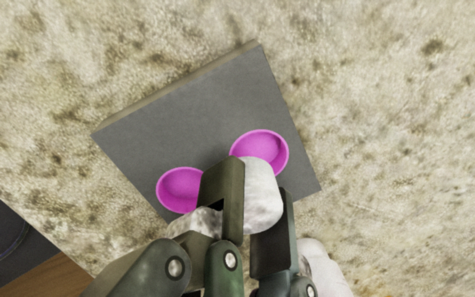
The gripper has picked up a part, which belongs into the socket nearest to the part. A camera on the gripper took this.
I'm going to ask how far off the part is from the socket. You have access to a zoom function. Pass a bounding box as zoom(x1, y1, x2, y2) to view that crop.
zoom(130, 110, 290, 270)
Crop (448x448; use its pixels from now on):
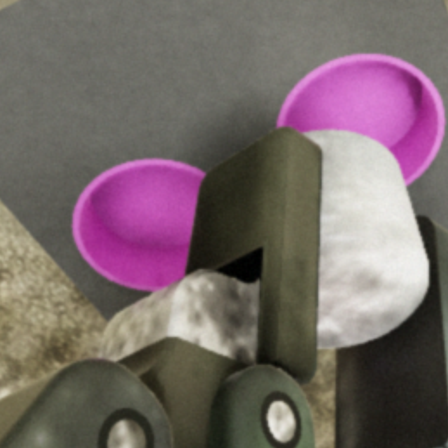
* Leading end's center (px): (320, 192)
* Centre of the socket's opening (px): (361, 131)
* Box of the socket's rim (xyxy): [282, 60, 438, 196]
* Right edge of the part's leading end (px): (401, 173)
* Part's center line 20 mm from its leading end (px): (337, 288)
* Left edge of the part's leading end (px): (239, 212)
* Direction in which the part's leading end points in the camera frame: [-0.11, -0.63, 0.77]
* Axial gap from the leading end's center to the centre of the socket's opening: 20.0 mm
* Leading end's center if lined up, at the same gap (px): (380, 190)
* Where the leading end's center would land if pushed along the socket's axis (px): (308, 133)

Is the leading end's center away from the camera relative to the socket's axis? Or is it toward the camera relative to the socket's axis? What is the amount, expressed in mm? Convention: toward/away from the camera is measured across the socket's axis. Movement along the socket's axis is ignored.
Toward, 2.7 mm

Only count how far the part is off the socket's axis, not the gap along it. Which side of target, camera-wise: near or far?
Near.

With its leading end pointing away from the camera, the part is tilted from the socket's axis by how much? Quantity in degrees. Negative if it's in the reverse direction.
-11

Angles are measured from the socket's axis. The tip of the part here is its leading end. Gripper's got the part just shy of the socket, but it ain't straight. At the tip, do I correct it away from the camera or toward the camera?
Away

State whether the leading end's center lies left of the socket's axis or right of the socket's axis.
Left

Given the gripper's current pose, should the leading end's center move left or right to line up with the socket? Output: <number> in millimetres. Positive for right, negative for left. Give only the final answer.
10.1
